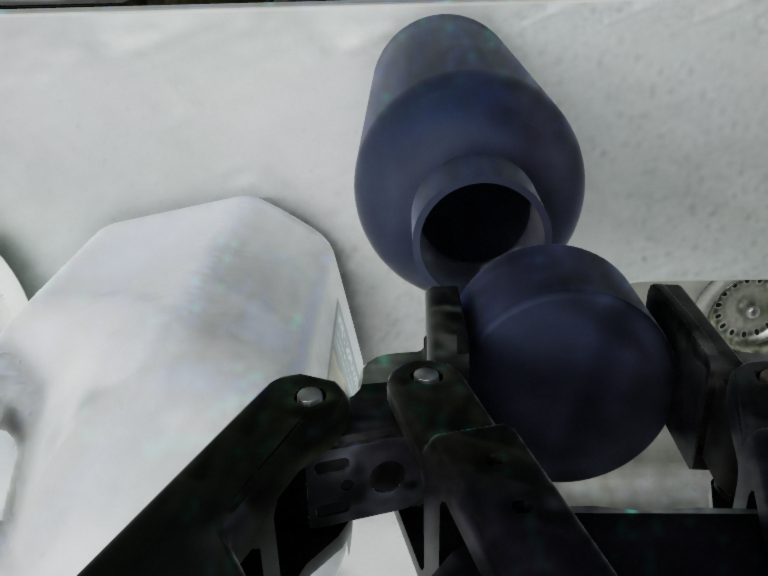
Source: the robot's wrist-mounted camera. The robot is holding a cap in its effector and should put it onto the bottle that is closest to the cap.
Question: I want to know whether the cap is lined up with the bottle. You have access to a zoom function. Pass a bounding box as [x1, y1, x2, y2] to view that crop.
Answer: [290, 90, 730, 530]
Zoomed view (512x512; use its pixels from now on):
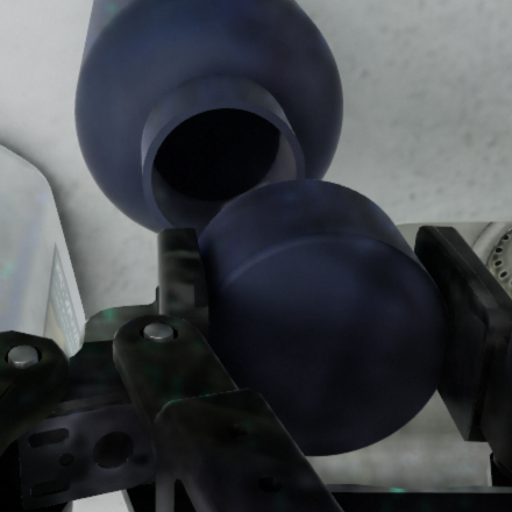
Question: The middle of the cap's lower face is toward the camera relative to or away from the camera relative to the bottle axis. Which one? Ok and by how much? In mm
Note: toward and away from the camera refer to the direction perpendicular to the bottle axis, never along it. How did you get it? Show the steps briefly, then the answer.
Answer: Leading end at (295,281), bottle at (223,177)
Gap along the axis ≈ 35.0 mm
Pushed straight on, it lands at (270,209)
Its miss has a component of 43.4 px away from the camera
Scale that way ≈ 4.08 px/mm
Offset = 43.4 / 4.08 = 10.6 mm
Final answer: Away, 10.6 mm
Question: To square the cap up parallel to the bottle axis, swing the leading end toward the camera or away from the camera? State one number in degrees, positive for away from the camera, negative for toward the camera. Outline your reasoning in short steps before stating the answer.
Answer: Leading end at (295,281)
20 mm back along its center line: (314,331)
If it were straight, that would be at (314,335)
The difference has a component of 4.0 px toward the camera
At about 4.95 px/mm, that's 4.0 / 4.95 = 0.8 mm
Its back end leans asin(0.8 / 20) = 2° that way, so its leading end points away from the camera
Final answer: -2
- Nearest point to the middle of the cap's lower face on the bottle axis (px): (240,245)
